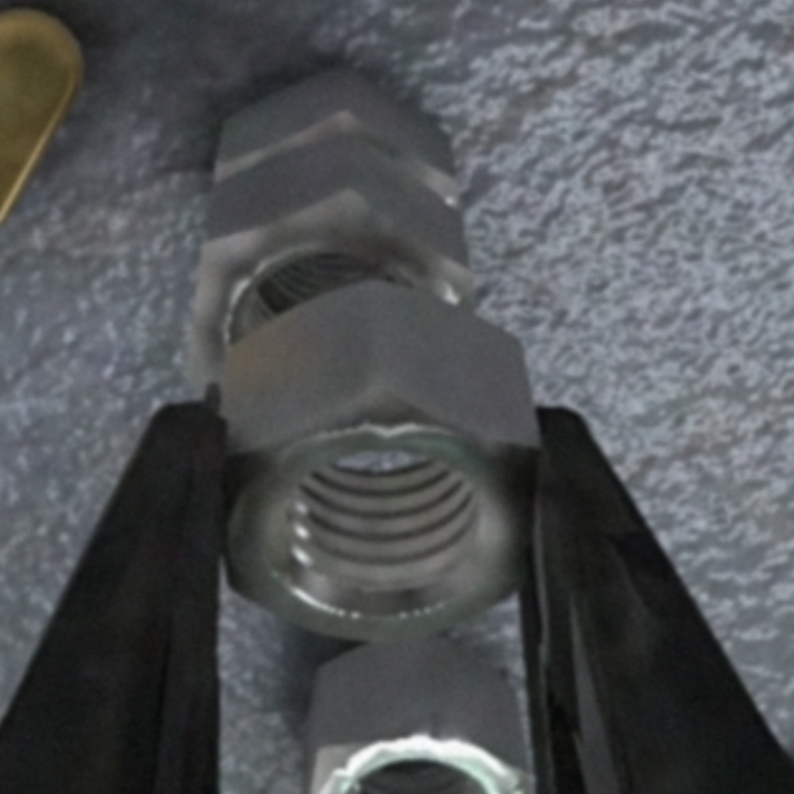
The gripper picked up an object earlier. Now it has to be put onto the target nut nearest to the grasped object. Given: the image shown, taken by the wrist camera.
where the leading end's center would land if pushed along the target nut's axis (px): (373, 354)
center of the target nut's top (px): (327, 337)
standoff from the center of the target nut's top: 5 mm

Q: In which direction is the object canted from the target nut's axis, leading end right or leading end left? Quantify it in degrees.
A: 0 deg
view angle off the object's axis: 47 deg
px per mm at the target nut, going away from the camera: 10.3

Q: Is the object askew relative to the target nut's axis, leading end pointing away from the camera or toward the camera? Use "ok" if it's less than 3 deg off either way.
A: toward

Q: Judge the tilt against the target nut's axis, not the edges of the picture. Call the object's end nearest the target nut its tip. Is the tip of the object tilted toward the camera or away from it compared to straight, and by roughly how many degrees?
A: Toward the camera, 10°
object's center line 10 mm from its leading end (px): (379, 501)

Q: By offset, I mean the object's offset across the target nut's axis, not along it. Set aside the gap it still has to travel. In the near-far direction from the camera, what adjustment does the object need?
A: Move it nearer the camera.
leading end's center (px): (375, 395)
